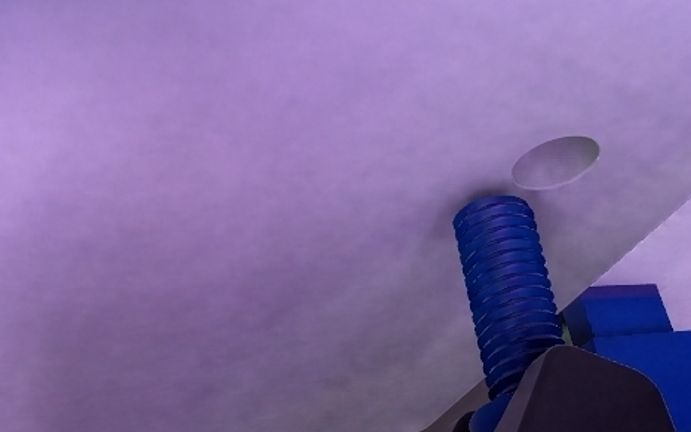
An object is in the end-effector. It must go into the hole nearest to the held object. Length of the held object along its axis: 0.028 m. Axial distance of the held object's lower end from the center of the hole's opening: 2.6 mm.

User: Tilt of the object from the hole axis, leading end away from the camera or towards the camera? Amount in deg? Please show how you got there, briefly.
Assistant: If it were straight, the object would be seen about 63° from end-on
It's seen about 62° from end-on
Its rear end leans 63 - 62 = 1° towards the camera, so its leading end points away from the camera
Final answer: 1° away
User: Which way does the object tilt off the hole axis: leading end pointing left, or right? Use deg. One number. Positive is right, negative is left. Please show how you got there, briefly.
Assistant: Leading end at (492, 215)
10 mm back along its center line: (514, 305)
If it were straight, that would be at (520, 304)
The difference has a component of 6.1 px left
At about 10.45 px/mm, that's 6.1 / 10.45 = 0.6 mm
Its rear end leans asin(0.6 / 10) = 3° that way, so its leading end points right
Final answer: +3
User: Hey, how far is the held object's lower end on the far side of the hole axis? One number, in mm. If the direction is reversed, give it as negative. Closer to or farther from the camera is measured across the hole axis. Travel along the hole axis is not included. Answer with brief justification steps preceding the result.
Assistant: Leading end at (492, 215), hole at (555, 164)
Gap along the axis ≈ 2.6 mm
Pushed straight in, it lands at (485, 193)
Its miss has a component of 4.7 px away from the camera
Scale that way ≈ 4.84 px/mm
Offset = 4.7 / 4.84 = 1.0 mm
Final answer: +1.0
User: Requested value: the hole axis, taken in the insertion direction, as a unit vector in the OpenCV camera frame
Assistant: [-0.27, -0.87, 0.42]
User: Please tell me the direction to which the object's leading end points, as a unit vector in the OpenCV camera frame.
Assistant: [-0.21, -0.88, 0.43]
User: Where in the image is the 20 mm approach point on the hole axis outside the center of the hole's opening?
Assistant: (620, 345)
